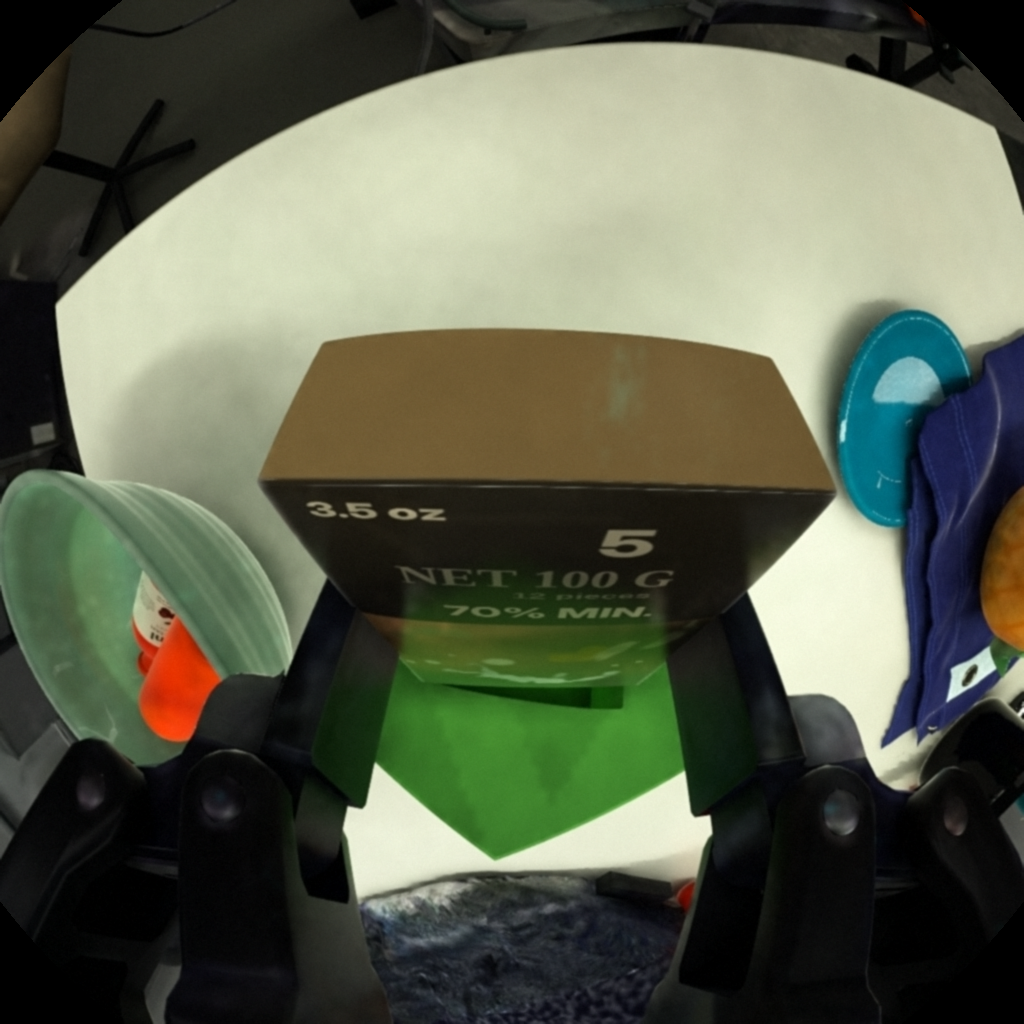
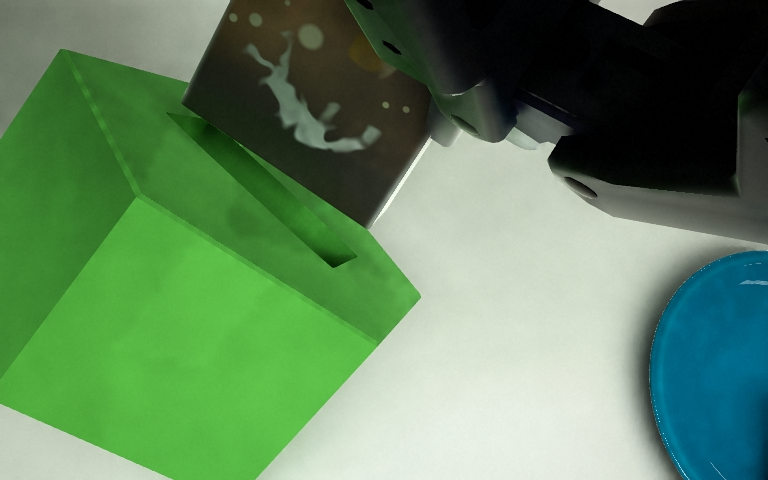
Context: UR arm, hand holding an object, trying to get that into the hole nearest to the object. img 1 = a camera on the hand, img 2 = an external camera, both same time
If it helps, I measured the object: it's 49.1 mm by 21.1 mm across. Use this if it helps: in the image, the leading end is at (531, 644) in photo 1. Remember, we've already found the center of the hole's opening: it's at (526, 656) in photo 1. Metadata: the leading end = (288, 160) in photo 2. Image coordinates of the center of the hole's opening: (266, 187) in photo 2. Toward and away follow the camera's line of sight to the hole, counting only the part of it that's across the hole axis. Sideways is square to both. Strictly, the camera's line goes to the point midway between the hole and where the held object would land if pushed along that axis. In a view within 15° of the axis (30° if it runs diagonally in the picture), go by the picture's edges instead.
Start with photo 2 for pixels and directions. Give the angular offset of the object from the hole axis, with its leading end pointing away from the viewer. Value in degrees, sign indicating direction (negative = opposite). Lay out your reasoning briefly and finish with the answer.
If it were straight, the object would be seen about 77° from end-on
It's seen about 73° from end-on
Its tail end leans 77 - 73 = 4° toward the viewer, so its leading end points away from the viewer
Final answer: 4

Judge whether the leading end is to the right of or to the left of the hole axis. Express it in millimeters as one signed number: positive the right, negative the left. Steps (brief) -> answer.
Leading end at (288, 160), hole at (266, 187)
Gap along the axis ≈ 8.2 mm
Pushed straight in, it lands at (266, 187)
Its miss has a component of 0.2 px to the left
Scale that way ≈ 4.41 px/mm
Offset = 0.2 / 4.41 = 0.0 mm
Final answer: 0.0

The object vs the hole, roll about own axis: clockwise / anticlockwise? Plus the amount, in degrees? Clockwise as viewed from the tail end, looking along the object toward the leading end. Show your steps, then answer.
Across its leading end, its midline runs from (199, 101) to (377, 221)
Matched to the hole, that would run from (205, 101) to (373, 223)
So it's rolled about 7° anticlockwise
Final answer: 7° anticlockwise

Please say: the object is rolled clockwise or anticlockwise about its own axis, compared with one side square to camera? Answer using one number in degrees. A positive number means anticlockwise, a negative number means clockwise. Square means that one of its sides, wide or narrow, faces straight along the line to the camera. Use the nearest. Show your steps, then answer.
Across its leading end, its midline runs from (199, 101) to (377, 221)
Square to the camera, that would run from (190, 103) to (379, 214)
So it's rolled about 12° clockwise
Final answer: -12

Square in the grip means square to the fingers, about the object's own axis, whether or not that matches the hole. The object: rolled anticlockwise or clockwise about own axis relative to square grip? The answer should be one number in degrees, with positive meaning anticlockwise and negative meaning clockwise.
1

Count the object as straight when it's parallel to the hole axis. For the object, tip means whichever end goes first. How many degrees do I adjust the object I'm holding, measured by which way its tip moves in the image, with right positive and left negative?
-8°

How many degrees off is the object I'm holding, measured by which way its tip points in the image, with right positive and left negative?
8°
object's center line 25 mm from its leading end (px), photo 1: (536, 606)
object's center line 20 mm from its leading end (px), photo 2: (332, 85)
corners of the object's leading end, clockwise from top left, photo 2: (177, 103), (218, 99), (385, 211), (367, 231)
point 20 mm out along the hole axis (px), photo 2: (320, 120)
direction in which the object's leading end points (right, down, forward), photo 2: [-0.53, 0.79, 0.31]
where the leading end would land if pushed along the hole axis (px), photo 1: (526, 656)
